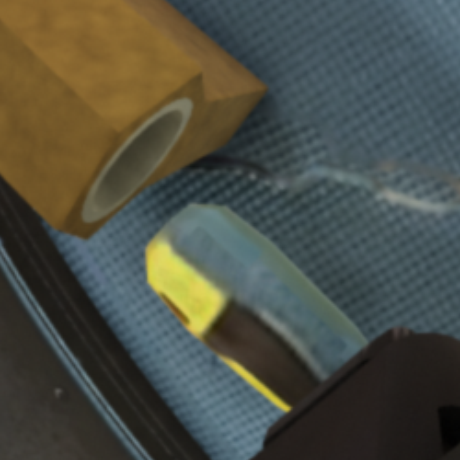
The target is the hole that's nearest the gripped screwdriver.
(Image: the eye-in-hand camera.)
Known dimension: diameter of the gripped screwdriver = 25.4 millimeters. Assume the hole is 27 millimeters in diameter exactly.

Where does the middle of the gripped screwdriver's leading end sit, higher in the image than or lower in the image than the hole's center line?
Lower

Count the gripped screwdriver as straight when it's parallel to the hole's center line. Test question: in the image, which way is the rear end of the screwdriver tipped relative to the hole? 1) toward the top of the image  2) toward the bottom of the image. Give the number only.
2

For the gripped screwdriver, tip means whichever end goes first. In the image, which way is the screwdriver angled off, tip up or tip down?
Tip up

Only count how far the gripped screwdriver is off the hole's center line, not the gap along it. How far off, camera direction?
5.2 mm too far from the camera.

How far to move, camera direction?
5.2 mm toward the camera.
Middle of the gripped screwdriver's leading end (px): (165,224)
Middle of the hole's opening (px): (138,161)
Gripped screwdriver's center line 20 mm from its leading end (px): (235,292)
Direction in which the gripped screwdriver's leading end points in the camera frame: [-0.72, -0.69, -0.04]
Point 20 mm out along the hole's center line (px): (212,227)
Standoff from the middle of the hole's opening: 11.7 mm
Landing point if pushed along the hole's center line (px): (124,186)
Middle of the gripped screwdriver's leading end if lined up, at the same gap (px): (181,199)
